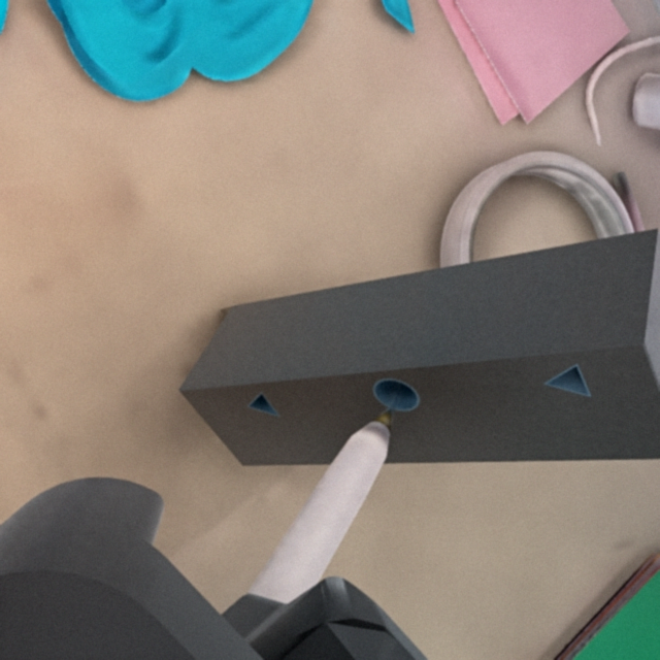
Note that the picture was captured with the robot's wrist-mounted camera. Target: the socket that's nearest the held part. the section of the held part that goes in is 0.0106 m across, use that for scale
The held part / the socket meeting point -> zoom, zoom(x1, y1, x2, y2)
zoom(320, 310, 550, 540)
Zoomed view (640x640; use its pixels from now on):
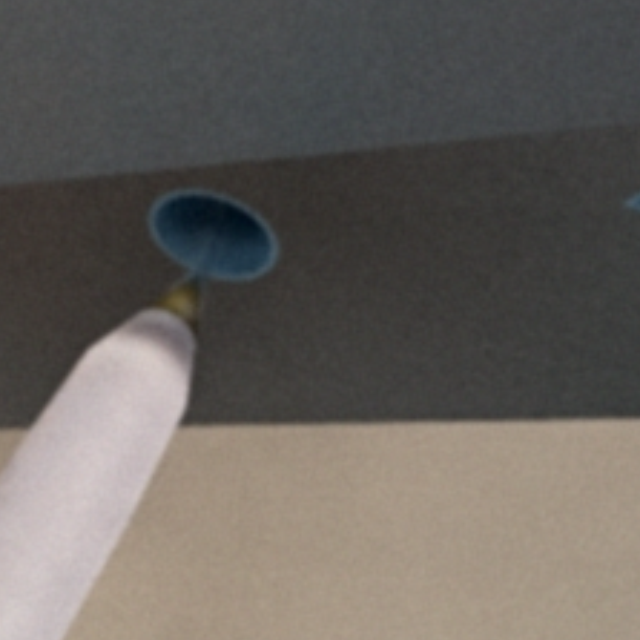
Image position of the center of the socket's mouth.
(212, 235)
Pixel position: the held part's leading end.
(202, 271)
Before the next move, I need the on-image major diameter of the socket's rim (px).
123 px
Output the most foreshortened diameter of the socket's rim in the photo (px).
73 px
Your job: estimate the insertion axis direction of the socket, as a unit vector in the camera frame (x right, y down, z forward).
[0.35, -0.69, 0.64]
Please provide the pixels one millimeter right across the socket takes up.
10.5
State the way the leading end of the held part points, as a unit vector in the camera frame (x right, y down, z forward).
[0.42, -0.50, 0.76]
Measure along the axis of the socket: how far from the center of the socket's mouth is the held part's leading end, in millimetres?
8 mm
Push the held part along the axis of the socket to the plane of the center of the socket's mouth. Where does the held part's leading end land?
(225, 211)
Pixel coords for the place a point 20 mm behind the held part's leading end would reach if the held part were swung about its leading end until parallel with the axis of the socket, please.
(133, 445)
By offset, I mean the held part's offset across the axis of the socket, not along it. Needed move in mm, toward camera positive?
-4 mm
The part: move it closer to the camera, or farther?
Farther
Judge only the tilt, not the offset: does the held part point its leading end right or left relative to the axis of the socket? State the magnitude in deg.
Right, 6.6 degrees
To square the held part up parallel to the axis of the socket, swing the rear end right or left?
Right
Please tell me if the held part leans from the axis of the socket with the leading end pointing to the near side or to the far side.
Far side
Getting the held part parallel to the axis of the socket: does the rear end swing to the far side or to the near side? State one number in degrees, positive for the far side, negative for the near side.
11.4
